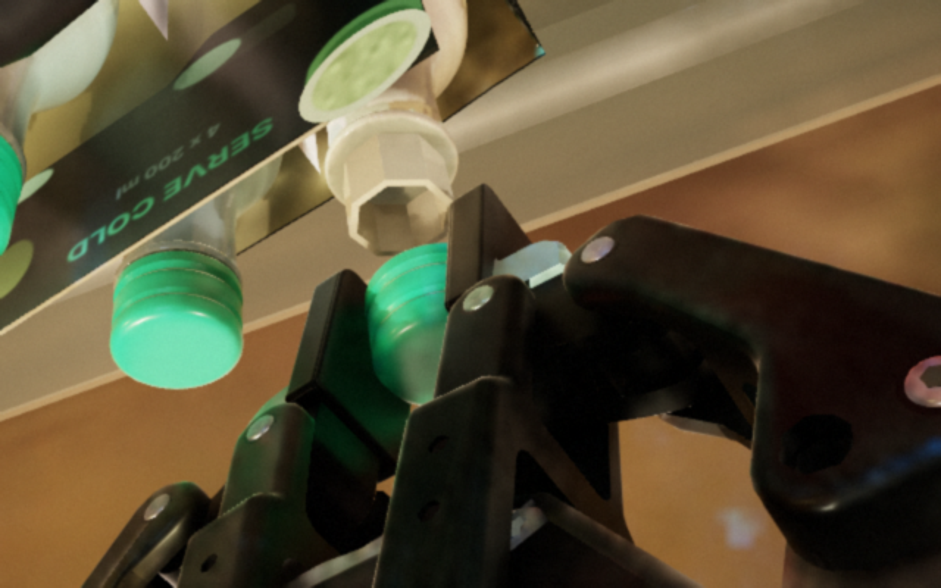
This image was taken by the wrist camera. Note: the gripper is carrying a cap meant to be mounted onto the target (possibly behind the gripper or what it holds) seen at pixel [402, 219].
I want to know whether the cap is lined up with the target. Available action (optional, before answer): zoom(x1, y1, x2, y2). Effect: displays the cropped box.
zoom(270, 100, 570, 400)
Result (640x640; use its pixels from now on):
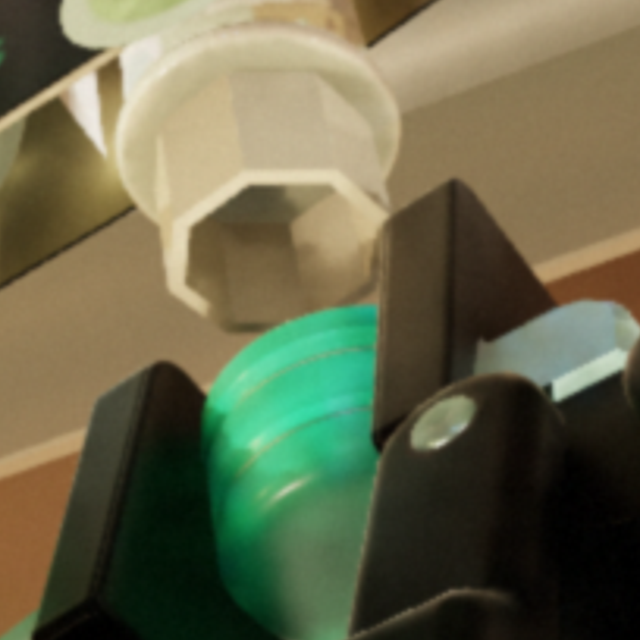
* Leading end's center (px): (350, 415)
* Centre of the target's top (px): (280, 254)
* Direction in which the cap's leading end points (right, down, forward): [-0.17, -0.70, 0.69]
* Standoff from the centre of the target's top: 1.40 cm
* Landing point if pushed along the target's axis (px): (326, 300)
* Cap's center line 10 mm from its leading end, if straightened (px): (369, 505)

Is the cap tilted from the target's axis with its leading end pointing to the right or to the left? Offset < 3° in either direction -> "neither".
neither

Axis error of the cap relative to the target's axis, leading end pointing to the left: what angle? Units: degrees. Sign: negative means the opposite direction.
0

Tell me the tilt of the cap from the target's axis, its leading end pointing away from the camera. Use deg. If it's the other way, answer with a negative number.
+3

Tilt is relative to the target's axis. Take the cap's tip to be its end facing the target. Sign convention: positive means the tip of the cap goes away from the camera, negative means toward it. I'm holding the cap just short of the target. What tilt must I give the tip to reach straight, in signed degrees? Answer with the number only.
-3

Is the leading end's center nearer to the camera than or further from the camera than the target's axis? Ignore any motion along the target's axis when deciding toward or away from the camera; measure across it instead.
Further

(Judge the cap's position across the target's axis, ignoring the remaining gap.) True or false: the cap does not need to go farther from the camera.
True

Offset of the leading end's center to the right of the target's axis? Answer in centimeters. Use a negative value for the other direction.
+0.31

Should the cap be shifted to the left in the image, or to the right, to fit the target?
It should be shifted to the left.
